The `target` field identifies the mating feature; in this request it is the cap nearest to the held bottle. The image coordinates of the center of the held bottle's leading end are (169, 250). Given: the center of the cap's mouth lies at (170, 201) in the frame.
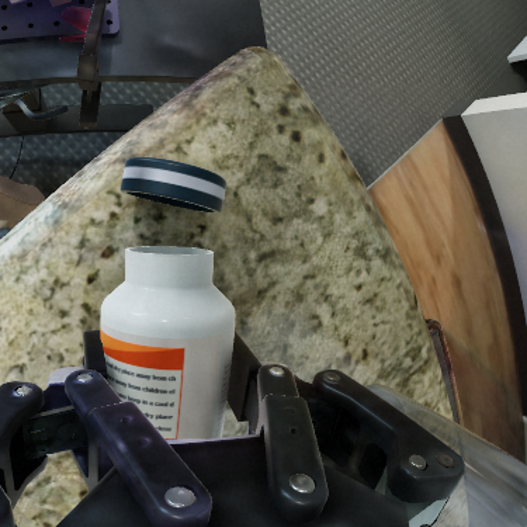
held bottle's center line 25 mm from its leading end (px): (167, 317)
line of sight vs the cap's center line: 86°
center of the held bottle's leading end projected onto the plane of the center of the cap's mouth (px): (179, 201)
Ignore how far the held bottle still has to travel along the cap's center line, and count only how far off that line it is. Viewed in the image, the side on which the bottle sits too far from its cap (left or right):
Right
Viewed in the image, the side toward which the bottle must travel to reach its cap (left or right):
Left
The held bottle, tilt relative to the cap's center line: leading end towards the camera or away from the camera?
towards
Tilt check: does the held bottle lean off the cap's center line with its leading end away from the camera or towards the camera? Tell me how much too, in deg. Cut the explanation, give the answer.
3° towards
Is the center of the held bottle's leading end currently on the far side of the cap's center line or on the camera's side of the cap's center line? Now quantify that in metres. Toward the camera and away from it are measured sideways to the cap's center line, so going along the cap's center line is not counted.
Hard to tell from this view: somewhere between 0.0260 m to the camera's side and 0.0040 m to the far side. I'd look again from closer, or from another side.
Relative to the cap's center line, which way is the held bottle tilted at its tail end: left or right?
right
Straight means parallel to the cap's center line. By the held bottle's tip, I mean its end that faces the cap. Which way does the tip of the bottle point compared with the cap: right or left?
Left
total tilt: 12°
